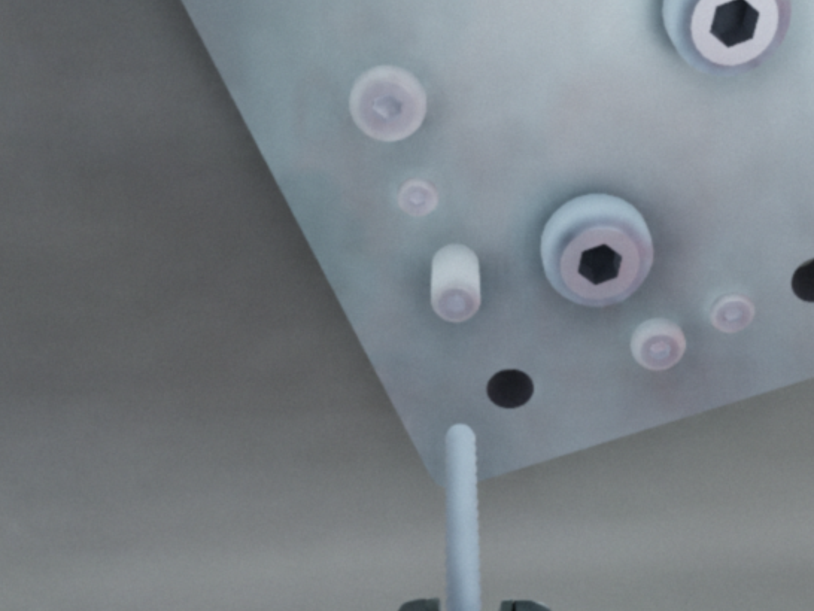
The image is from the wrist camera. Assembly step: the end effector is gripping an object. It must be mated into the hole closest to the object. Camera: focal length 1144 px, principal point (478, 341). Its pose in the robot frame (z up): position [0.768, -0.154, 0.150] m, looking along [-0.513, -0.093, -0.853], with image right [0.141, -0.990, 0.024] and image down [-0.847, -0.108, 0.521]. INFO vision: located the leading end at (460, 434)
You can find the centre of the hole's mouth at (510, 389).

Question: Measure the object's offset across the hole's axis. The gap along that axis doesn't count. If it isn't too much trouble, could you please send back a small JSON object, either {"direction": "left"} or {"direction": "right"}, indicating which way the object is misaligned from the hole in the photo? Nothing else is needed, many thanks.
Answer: {"direction": "left"}

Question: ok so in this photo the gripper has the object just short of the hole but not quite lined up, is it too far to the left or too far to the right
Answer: too far to the left

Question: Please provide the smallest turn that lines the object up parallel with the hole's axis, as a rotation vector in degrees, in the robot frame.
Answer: [0, -1, 0]

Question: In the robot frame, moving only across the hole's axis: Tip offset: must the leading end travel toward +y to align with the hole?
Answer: no

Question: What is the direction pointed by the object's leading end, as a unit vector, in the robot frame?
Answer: [-0.01, 0.00, -1.00]

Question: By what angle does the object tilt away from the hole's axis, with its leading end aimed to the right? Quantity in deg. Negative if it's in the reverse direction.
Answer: -0.1

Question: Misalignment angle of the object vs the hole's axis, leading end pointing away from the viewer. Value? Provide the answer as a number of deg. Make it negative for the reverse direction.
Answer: 0.5

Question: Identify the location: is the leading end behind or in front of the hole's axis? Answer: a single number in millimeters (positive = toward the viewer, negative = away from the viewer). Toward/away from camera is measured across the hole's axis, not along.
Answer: 3.7

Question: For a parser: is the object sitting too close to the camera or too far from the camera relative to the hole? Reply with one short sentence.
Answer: It is too close to the camera.

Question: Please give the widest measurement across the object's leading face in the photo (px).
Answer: 31

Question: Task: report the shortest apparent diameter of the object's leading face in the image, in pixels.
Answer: 25

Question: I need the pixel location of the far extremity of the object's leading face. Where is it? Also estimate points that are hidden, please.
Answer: (460, 446)

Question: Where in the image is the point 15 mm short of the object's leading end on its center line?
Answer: (461, 519)

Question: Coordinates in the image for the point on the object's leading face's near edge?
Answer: (459, 421)

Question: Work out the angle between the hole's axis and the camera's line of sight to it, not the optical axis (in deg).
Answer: 33.9

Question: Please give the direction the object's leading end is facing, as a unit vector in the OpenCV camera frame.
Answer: [-0.03, -0.51, 0.86]

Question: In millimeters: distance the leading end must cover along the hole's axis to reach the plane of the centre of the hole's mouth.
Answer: 14.3 mm

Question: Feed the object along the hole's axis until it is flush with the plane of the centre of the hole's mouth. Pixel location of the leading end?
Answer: (458, 366)

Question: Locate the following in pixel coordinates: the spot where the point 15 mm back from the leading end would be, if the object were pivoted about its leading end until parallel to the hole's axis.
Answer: (461, 520)

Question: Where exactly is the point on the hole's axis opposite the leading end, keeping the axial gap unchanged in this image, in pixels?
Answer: (515, 457)

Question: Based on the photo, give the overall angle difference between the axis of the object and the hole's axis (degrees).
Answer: 0.5
